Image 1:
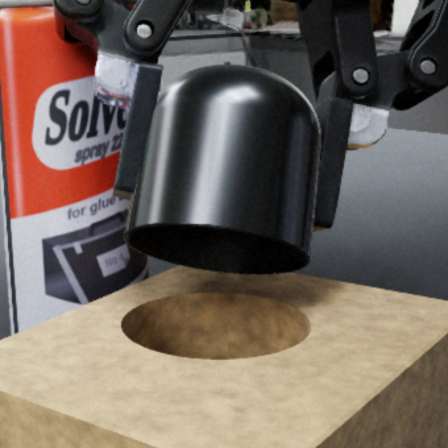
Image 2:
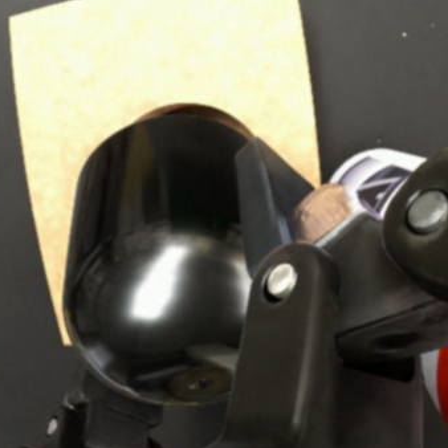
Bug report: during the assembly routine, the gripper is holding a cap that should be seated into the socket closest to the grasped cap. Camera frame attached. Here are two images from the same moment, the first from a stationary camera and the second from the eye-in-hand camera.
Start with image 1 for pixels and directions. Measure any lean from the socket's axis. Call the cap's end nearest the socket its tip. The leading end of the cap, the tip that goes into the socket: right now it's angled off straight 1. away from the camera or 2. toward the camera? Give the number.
2
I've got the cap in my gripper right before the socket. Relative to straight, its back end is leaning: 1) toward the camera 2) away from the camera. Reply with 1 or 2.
2
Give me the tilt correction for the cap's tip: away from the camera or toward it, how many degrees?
Away from the camera, 29°
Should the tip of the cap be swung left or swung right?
It should be swung right.
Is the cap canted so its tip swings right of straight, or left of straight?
Left
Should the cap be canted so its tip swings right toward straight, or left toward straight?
Right
